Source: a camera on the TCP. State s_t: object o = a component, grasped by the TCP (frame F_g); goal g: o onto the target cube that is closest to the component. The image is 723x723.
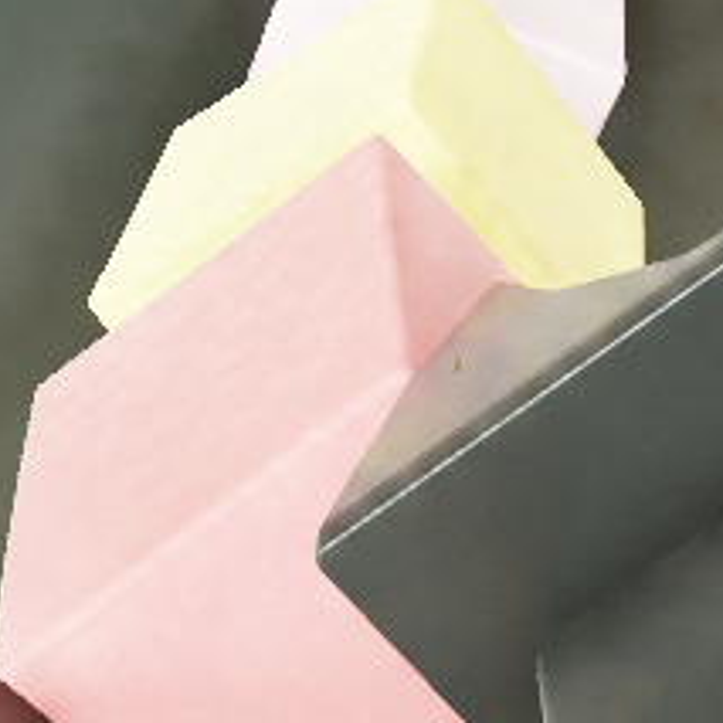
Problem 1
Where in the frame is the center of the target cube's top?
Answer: [364, 355]
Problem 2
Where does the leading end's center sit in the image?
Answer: [348, 400]
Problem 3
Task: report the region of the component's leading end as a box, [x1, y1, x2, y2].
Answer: [32, 120, 648, 652]
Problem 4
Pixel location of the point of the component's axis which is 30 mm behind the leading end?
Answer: [371, 646]
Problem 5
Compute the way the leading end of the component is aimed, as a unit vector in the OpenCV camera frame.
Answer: [-0.12, -0.36, 0.92]
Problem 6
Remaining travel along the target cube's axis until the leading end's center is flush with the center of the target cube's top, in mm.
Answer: 7.3 mm
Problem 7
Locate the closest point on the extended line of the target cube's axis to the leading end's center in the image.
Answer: [353, 403]
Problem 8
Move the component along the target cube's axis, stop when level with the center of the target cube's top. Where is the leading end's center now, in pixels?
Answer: [360, 352]
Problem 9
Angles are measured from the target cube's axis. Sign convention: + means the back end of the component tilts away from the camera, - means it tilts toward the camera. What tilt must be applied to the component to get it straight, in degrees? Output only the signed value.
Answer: +3
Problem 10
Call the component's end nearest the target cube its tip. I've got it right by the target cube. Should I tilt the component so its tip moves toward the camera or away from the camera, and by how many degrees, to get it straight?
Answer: Tip toward the camera, 3°
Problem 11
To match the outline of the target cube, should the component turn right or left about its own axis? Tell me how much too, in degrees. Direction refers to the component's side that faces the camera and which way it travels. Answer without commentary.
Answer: Right, 2 degrees
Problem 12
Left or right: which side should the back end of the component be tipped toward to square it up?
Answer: Left
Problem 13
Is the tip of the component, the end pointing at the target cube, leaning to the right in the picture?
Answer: No
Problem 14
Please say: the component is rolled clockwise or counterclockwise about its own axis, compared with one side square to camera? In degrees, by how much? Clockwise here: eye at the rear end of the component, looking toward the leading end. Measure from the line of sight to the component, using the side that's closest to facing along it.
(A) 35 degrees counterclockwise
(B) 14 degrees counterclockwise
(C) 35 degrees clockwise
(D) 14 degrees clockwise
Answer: A
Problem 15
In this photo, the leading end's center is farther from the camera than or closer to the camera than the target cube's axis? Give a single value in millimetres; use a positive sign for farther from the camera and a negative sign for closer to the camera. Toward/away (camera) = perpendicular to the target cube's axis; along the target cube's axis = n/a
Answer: -0.2
